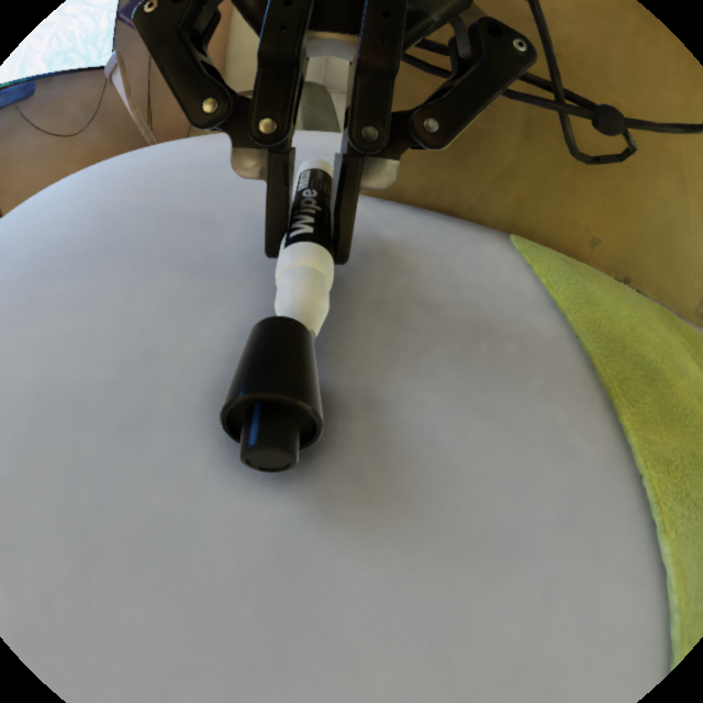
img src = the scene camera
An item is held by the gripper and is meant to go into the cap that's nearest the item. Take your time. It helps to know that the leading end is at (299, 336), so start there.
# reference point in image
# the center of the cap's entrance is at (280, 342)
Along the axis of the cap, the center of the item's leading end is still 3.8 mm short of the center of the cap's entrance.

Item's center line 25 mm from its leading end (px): (304, 272)
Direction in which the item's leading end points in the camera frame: [0.05, 0.79, -0.61]
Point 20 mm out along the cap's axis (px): (287, 296)
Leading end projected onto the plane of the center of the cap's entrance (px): (298, 346)
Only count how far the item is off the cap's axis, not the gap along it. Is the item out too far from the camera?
Yes
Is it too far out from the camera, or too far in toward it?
Too far out from the camera, 1 mm.
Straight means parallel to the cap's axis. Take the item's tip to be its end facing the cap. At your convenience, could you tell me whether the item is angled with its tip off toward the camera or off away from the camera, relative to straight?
Away
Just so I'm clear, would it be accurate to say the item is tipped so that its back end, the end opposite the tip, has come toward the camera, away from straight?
Yes
